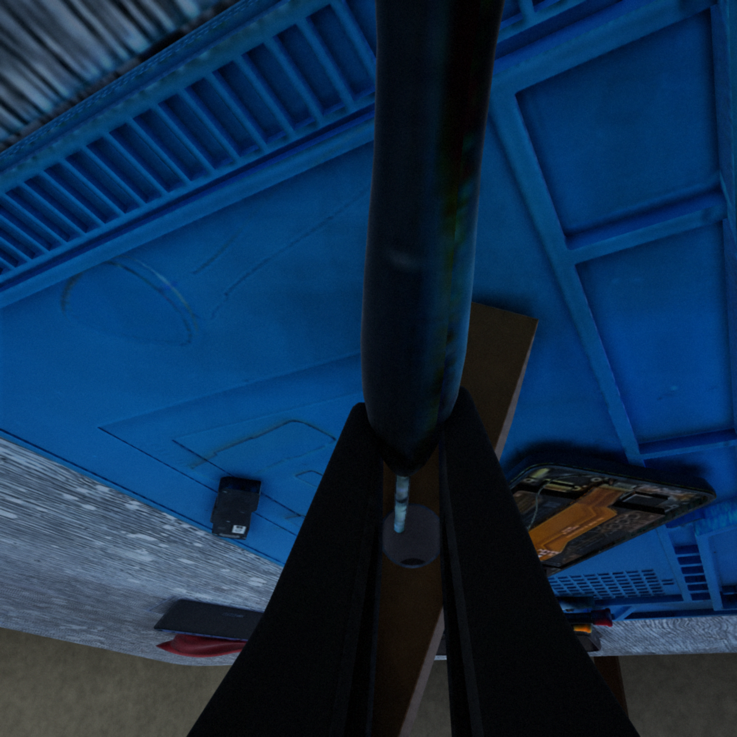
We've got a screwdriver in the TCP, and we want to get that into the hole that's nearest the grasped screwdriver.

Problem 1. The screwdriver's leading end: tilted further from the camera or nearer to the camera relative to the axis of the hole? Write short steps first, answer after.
Leading end at (399, 531)
50 mm back along its center line: (408, 410)
If it were straight, that would be at (386, 401)
The difference has a component of 10.4 px nearer to the camera
At about 6.74 px/mm, that's 10.4 / 6.74 = 1.5 mm
Its tail end leans asin(1.5 / 50) = 2° that way, so its leading end points further from the camera
Answer: further
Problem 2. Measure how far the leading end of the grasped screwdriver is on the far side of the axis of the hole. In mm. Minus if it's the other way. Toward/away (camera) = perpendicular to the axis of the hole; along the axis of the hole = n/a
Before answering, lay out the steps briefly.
Leading end at (399, 531), hole at (411, 534)
Gap along the axis ≈ 0.9 mm
Pushed straight in, it lands at (399, 532)
Its miss has a component of 2.6 px further from the camera
Scale that way ≈ 4.93 px/mm
Offset = 2.6 / 4.93 = 0.5 mm
Answer: 0.5
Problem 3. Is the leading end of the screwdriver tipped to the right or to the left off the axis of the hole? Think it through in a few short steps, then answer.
Leading end at (399, 531)
50 mm back along its center line: (408, 410)
If it were straight, that would be at (386, 401)
The difference has a component of 21.1 px to the right
At about 7.83 px/mm, that's 21.1 / 7.83 = 2.7 mm
Its tail end leans asin(2.7 / 50) = 3° that way, so its leading end points to the left
Answer: left
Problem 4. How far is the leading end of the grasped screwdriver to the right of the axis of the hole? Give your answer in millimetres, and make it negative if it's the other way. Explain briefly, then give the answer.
Leading end at (399, 531), hole at (411, 534)
Gap along the axis ≈ 0.9 mm
Pushed straight in, it lands at (399, 532)
Its miss has a component of 12.2 px to the left
Scale that way ≈ 5.0 px/mm
Offset = 12.2 / 5.0 = 2.4 mm
Answer: -2.4
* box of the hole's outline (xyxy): [381, 505, 442, 565]
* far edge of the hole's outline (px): (409, 505)
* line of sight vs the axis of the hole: 18°
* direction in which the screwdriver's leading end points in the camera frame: [0.02, 0.54, 0.84]
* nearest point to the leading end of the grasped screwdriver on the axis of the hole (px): (411, 533)
